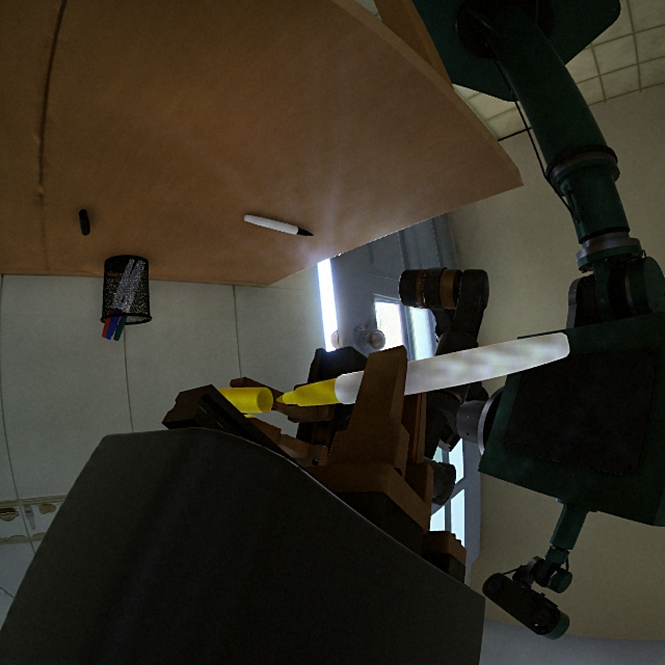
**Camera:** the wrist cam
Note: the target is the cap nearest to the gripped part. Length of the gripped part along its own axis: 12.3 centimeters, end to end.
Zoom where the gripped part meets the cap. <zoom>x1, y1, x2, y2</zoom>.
<zoom>190, 350, 320, 480</zoom>
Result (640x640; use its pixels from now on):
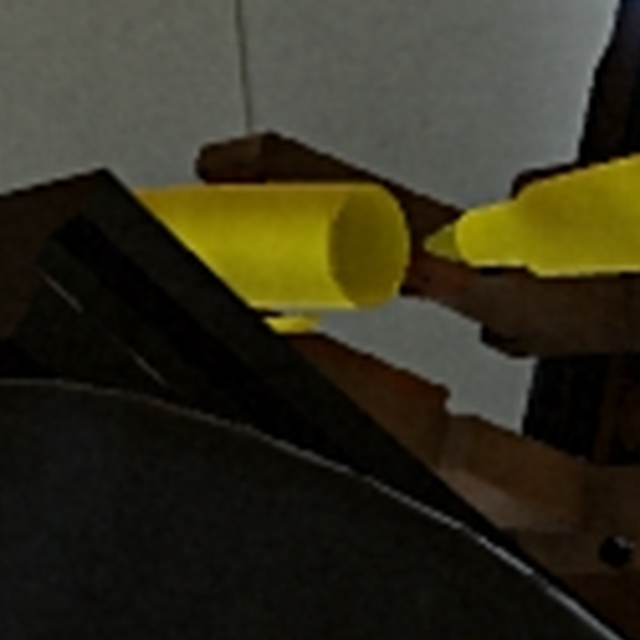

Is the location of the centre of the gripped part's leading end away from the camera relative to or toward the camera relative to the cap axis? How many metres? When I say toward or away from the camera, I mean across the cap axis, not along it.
toward, 0.0089 m

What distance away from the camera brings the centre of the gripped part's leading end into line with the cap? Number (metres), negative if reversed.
0.0089

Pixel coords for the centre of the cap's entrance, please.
(368, 245)

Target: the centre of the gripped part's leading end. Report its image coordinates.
(427, 245)

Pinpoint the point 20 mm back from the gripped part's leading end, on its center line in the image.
(594, 220)

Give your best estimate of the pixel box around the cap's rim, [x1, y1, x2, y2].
[331, 190, 404, 300]

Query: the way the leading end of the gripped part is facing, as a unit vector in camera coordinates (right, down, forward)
[-0.83, 0.23, 0.52]

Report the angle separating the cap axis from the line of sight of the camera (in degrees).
49°

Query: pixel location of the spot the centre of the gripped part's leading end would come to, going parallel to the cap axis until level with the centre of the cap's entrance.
(310, 246)
